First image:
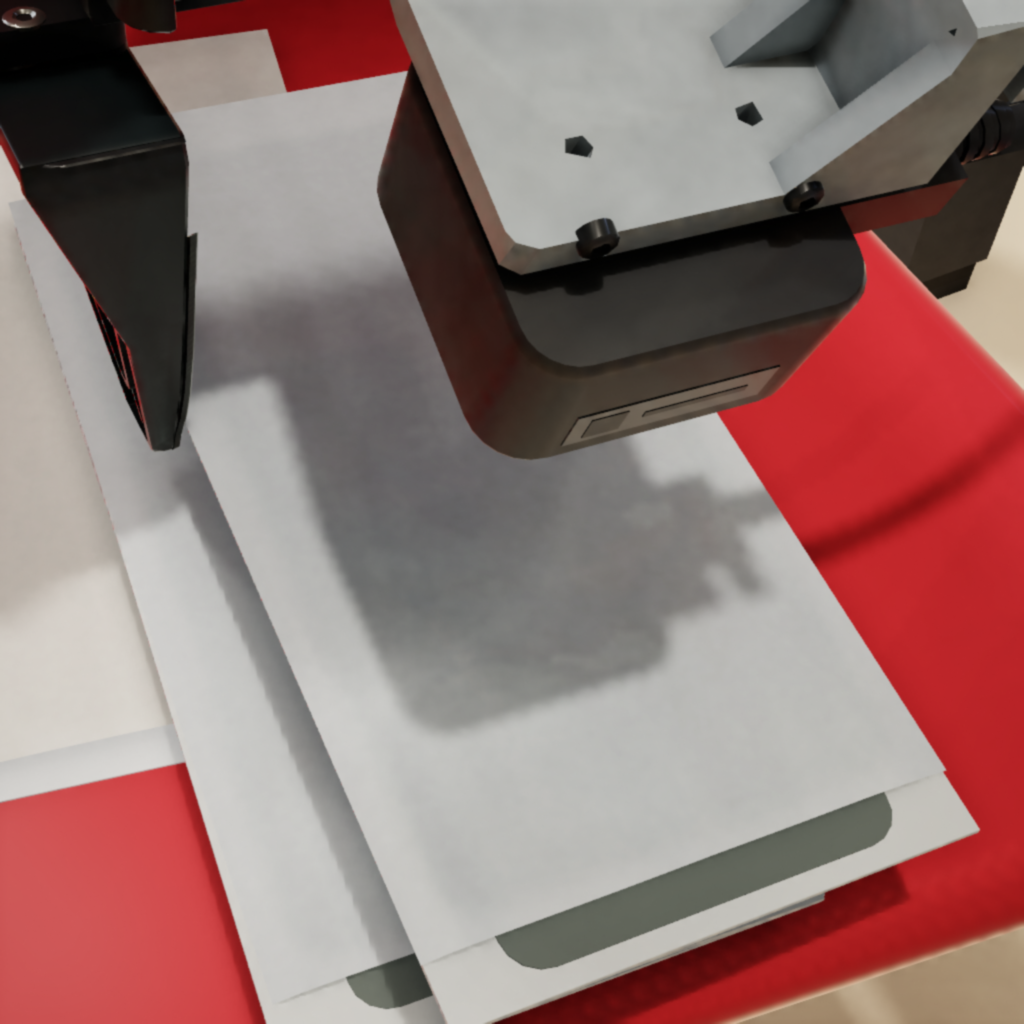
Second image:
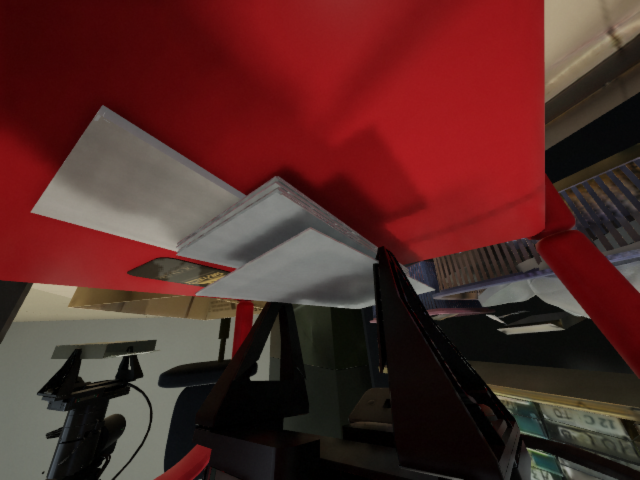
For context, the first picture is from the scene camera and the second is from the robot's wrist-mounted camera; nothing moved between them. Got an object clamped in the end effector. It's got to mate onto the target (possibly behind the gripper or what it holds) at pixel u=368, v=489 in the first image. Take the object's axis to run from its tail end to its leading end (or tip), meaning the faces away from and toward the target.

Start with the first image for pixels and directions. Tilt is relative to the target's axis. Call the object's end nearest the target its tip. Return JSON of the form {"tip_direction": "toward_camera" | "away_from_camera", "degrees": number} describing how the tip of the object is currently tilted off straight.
{"tip_direction": "toward_camera", "degrees": 1.6}
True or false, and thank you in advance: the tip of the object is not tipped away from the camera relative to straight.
True
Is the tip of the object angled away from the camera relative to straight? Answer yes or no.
no
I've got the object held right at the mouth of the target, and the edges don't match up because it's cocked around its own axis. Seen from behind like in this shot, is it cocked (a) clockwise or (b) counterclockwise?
b
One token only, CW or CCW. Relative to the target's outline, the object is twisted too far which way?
CCW
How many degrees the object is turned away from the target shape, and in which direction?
2.6° counterclockwise
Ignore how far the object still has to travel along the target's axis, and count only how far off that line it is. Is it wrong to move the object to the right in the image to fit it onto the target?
Yes
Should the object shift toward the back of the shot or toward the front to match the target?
Toward the back
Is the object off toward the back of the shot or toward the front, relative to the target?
Toward the front
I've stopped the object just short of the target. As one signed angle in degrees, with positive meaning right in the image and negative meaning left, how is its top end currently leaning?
4.4°
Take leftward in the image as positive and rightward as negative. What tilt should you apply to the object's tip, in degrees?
-4.4°
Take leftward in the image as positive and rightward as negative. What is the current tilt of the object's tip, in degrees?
4.4°
